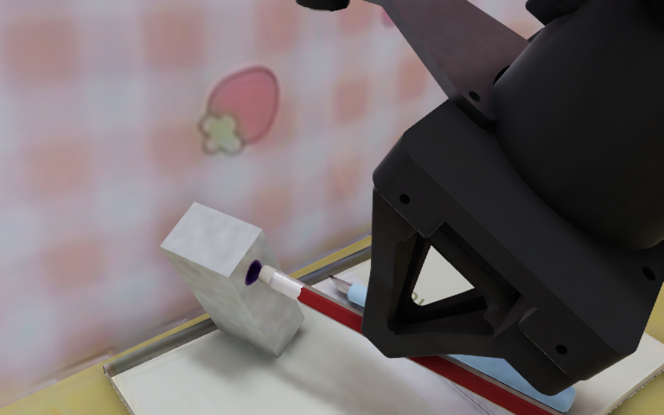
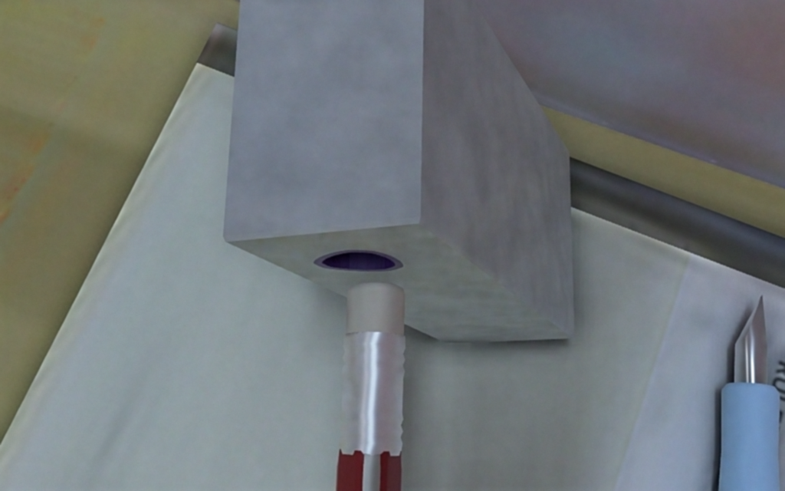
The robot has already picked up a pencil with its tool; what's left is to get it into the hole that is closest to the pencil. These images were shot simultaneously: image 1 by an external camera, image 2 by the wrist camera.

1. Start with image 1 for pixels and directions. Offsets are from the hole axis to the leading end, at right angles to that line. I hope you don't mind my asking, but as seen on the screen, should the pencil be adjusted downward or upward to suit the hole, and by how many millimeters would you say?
Downward, 1.6 mm
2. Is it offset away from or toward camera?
Away
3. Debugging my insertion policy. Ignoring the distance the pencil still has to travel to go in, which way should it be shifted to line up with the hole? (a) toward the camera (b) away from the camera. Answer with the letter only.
a
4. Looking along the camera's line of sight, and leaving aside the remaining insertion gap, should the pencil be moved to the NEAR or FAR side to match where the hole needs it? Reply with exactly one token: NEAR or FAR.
NEAR
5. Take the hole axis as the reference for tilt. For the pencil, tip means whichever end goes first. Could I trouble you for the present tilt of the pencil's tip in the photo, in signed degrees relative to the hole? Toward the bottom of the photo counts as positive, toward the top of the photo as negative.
-3°
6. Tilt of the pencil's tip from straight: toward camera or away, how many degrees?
Toward, 2°
